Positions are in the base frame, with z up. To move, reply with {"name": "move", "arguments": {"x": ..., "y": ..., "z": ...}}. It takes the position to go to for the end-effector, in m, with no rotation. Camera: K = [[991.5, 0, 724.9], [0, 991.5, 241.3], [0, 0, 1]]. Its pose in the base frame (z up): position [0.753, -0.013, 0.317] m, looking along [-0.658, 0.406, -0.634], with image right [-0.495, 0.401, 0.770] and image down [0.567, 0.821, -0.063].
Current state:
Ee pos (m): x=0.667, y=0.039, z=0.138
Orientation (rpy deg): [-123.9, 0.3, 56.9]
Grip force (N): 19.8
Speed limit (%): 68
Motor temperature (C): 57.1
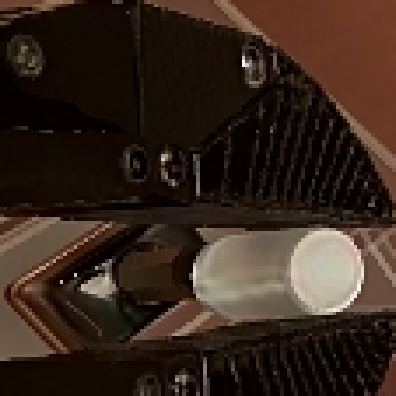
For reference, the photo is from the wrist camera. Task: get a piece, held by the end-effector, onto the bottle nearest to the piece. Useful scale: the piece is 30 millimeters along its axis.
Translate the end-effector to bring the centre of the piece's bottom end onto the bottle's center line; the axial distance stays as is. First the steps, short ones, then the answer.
Now at x=0.667, y=0.039, z=0.138
Move by x=-0.004, y=0.000, z=0.000
x: 0.667 - 0.004 = 0.663
y: 0.039 + 0.000 = 0.039
z: 0.138 + 0.000 = 0.138
So: {"name": "move", "arguments": {"x": 0.663, "y": 0.039, "z": 0.138}}
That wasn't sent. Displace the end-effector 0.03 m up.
{"name": "move", "arguments": {"x": 0.667, "y": 0.039, "z": 0.168}}
